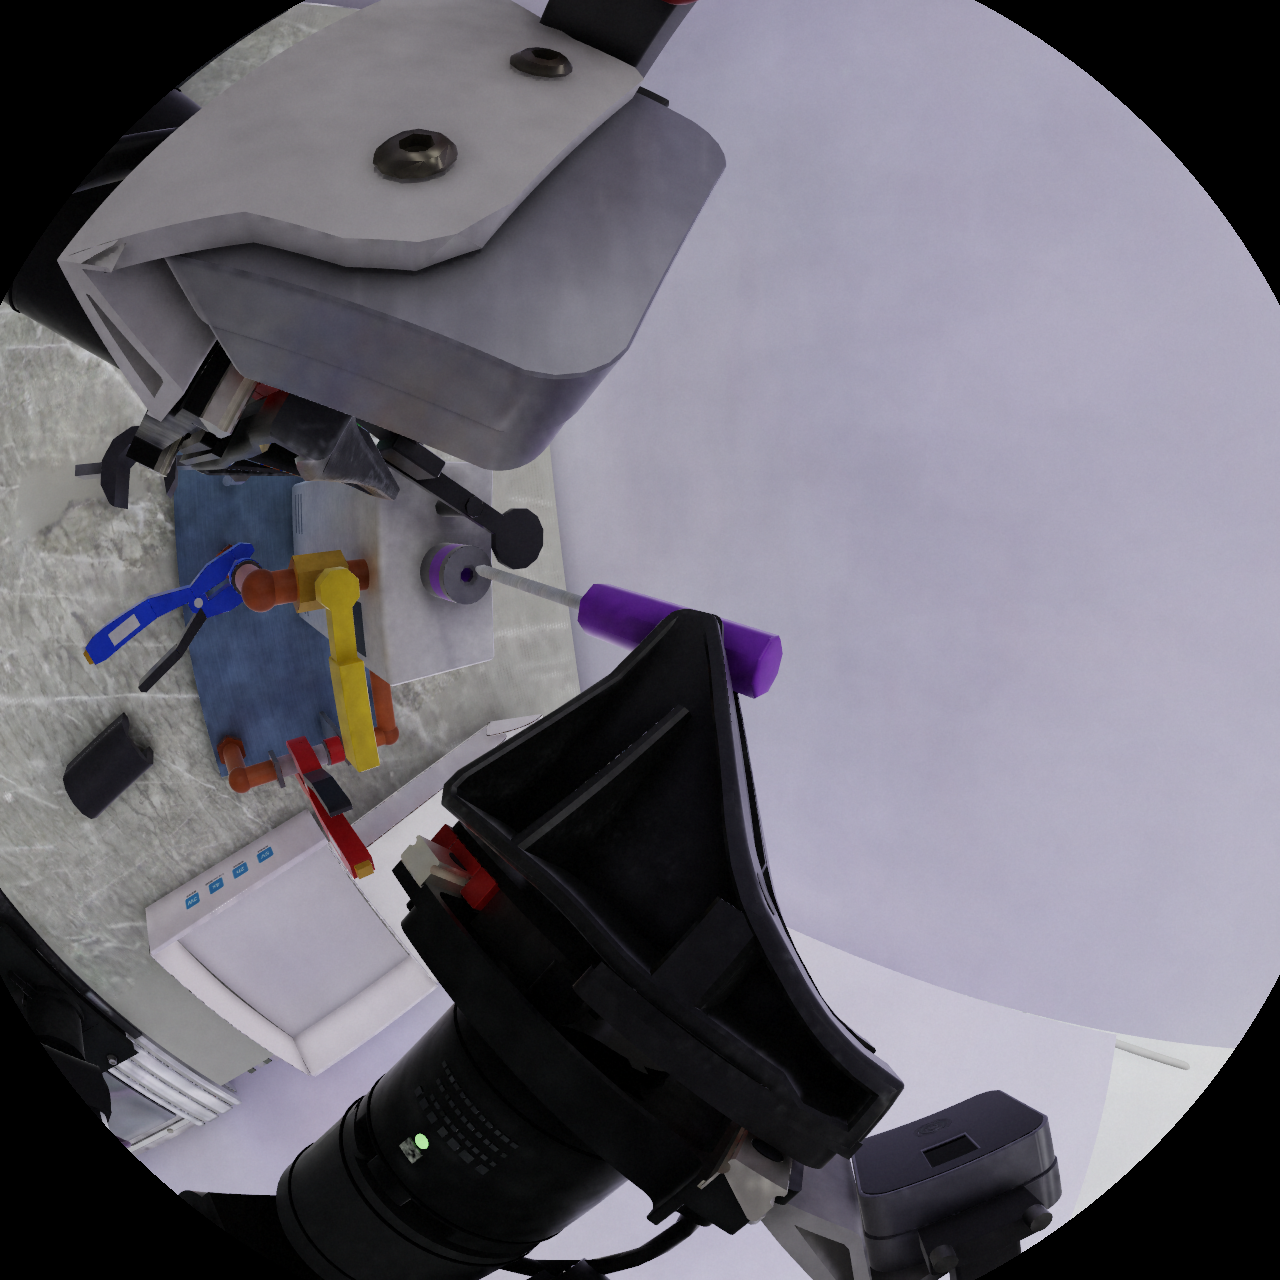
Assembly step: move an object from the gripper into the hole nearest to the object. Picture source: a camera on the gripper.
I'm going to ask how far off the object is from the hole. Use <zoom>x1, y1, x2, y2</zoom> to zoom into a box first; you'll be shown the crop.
<zoom>410, 510, 540, 640</zoom>
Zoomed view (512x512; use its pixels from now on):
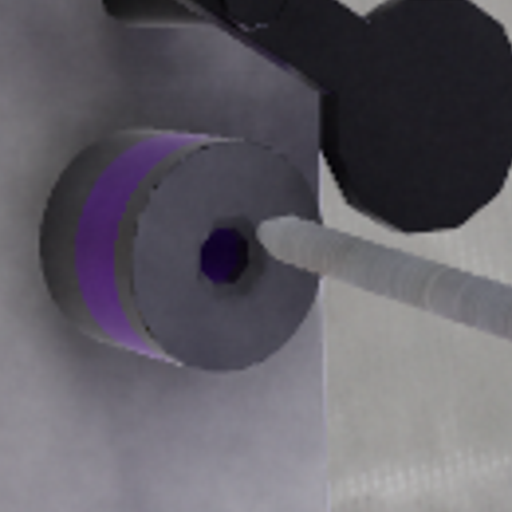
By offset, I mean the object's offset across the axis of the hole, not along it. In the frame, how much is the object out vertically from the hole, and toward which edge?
3.7 mm, toward the top edge
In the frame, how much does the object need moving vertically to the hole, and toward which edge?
3.7 mm, toward the bottom edge
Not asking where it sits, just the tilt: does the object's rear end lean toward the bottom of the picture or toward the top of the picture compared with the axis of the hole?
down
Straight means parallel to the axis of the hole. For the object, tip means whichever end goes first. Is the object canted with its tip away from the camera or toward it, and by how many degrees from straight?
Tip toward the camera, 2°
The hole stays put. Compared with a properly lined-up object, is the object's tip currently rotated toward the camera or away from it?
The tip is rotated 2° toward the camera.
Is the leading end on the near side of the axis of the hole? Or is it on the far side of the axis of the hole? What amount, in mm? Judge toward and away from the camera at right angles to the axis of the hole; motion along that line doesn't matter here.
near side, 7.9 mm
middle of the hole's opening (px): (231, 257)
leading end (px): (266, 231)
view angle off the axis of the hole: 33°
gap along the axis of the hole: 18.3 mm
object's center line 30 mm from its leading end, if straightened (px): (431, 262)
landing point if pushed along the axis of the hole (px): (182, 216)
